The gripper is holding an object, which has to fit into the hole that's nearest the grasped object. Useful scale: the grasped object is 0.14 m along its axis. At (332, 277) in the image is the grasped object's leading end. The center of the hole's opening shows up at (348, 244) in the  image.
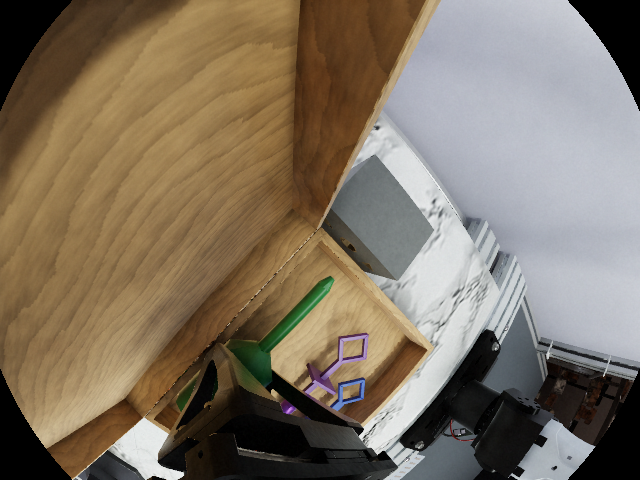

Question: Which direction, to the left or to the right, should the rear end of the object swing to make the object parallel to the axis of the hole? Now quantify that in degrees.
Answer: 2 deg right
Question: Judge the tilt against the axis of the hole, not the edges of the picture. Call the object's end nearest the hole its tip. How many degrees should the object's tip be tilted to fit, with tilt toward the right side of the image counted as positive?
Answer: -2°
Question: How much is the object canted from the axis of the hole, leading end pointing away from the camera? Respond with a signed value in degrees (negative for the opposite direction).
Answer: -5
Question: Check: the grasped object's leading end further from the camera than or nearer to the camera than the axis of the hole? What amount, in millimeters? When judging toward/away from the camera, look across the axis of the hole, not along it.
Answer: Hard to tell from this view: probably between 10 mm nearer and 0 mm. I'd look again from closer, or from another side.
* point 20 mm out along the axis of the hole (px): (327, 268)
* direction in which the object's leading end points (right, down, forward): [0.69, -0.72, 0.11]
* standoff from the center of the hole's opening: 22 mm
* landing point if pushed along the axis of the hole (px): (356, 250)
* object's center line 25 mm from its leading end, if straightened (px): (304, 308)
